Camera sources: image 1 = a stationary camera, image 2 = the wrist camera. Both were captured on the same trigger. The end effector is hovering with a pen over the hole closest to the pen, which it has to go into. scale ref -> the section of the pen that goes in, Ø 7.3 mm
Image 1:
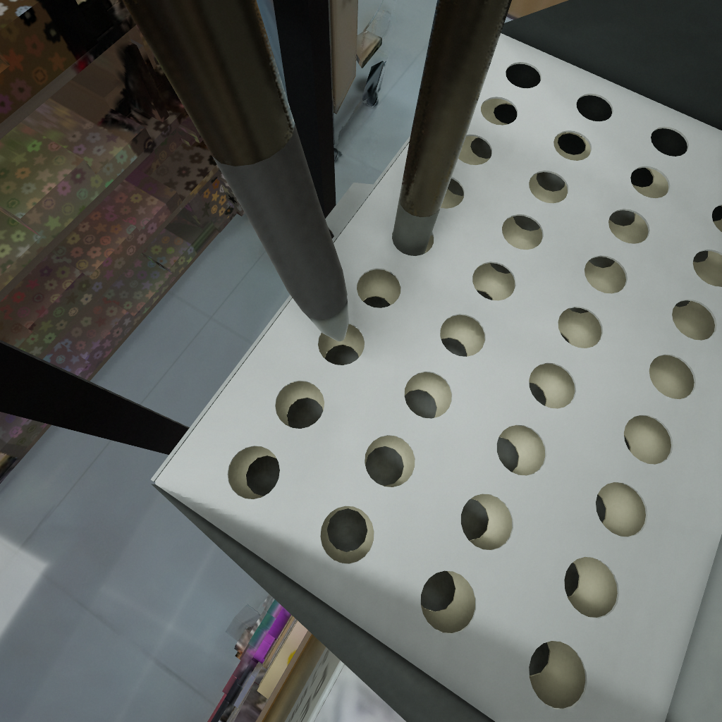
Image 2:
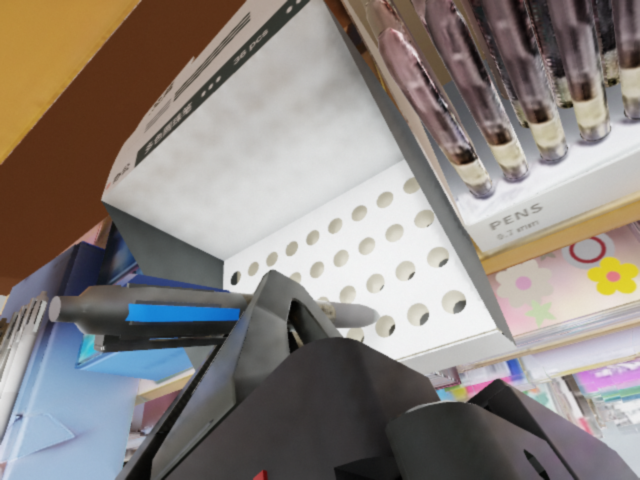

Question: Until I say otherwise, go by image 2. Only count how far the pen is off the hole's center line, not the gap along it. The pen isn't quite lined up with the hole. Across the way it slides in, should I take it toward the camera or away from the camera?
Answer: away

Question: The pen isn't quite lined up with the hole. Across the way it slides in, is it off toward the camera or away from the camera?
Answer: toward

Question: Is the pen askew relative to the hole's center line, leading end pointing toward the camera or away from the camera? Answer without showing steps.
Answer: Away

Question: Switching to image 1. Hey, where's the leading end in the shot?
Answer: x=340, y=336

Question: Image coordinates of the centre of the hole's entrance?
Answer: x=341, y=343

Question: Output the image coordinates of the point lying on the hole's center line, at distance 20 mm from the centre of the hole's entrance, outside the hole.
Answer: x=340, y=309

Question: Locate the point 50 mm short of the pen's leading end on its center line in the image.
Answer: x=252, y=135

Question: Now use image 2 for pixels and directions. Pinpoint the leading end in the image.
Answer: x=378, y=316

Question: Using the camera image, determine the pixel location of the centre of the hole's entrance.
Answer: x=385, y=326

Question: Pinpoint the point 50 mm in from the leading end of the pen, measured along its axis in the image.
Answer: x=324, y=314

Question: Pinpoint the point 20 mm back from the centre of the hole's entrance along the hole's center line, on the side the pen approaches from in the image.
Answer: x=366, y=316

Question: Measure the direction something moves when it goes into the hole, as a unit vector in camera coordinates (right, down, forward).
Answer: [0.59, 0.40, 0.70]

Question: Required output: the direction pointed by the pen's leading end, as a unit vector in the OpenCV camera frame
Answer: [0.55, 0.18, 0.82]

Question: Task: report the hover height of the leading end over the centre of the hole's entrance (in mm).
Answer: 11.7 mm

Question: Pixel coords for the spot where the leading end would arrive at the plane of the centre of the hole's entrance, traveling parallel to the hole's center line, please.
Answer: x=388, y=322

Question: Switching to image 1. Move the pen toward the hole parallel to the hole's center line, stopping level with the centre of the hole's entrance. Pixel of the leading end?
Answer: x=340, y=353

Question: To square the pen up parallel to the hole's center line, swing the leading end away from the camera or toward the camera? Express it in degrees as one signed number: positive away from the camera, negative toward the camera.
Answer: 9

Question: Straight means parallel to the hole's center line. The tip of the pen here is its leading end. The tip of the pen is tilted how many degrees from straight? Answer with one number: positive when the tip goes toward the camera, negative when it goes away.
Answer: +9°

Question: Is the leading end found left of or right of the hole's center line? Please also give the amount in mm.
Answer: Left, 0.2 mm
